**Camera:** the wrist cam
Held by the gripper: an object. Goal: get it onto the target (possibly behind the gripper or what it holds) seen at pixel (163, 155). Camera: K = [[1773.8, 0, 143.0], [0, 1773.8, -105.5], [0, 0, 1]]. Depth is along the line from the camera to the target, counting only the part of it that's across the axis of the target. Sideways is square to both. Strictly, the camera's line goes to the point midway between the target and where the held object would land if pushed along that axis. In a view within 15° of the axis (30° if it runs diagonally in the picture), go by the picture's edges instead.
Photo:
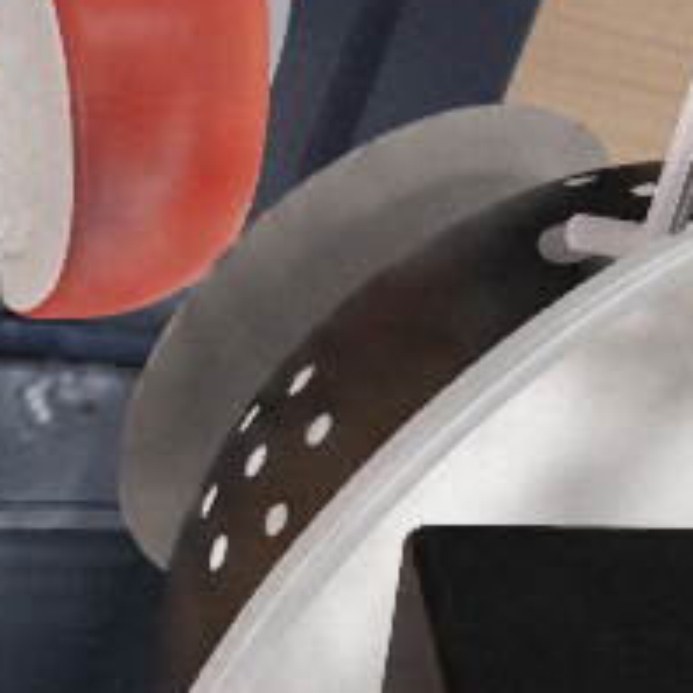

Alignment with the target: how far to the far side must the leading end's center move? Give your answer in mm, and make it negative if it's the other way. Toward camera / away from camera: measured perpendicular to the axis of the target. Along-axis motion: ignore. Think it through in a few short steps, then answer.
Leading end at [383, 354], target at [163, 155]
Gap along the axis ≈ 40.2 mm
Pushed straight on, it lands at [187, 185]
Its miss has a component of 36.9 px to the far side
Scale that way ≈ 6.65 px/mm
Offset = 36.9 / 6.65 = 5.5 mm
Final answer: -5.5
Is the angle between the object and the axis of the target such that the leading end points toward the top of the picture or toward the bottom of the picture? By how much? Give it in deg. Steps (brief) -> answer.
Leading end at [383, 354]
20 mm back along its center line: [509, 499]
If it were straight, that would be at [512, 466]
The difference has a component of 27.9 px toward the bottom of the picture
At about 11.13 px/mm, that's 27.9 / 11.13 = 2.5 mm
Its back end leans asin(2.5 / 20) = 7° that way, so its leading end points toward the top of the picture
Final answer: up, 7 degrees
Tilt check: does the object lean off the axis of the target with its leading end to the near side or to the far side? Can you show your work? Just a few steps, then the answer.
Leading end at [383, 354]
20 mm back along its center line: [509, 499]
If it were straight, that would be at [512, 466]
The difference has a component of 22.6 px to the far side
At about 7.12 px/mm, that's 22.6 / 7.12 = 3.2 mm
Its back end leans asin(3.2 / 20) = 9° that way, so its leading end points to the near side
Final answer: near side
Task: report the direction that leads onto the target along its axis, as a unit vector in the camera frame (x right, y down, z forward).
[-0.46, -0.28, 0.84]
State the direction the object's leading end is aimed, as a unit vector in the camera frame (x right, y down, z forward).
[-0.47, -0.47, 0.75]
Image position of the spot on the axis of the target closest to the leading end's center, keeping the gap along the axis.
[358, 322]
